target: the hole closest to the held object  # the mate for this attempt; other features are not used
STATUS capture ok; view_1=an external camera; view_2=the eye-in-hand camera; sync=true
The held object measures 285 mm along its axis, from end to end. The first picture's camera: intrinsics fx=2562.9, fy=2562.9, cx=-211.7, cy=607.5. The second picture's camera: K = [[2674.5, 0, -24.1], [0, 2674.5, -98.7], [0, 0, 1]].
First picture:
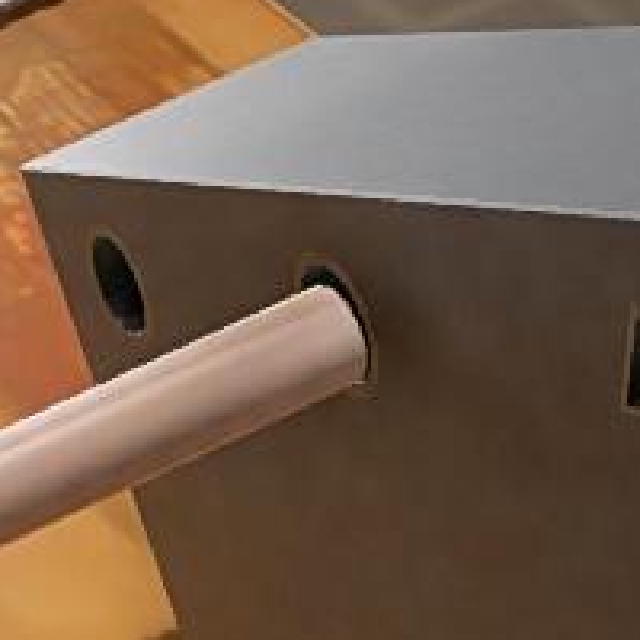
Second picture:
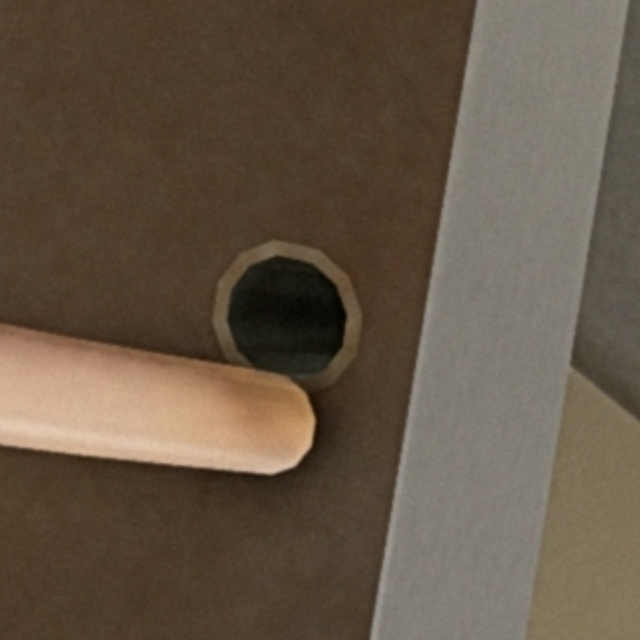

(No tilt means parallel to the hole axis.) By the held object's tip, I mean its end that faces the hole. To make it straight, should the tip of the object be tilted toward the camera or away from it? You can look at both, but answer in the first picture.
The tip should be tilted 3° away from the camera.

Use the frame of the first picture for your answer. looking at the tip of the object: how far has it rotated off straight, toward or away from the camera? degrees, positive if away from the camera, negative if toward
-3°

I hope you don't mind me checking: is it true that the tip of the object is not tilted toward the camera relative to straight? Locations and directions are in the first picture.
No

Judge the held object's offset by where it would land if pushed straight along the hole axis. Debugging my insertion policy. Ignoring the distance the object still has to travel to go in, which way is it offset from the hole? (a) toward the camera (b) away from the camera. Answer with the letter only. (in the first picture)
a

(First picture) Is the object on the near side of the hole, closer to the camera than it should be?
Yes

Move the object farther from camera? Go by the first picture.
Yes
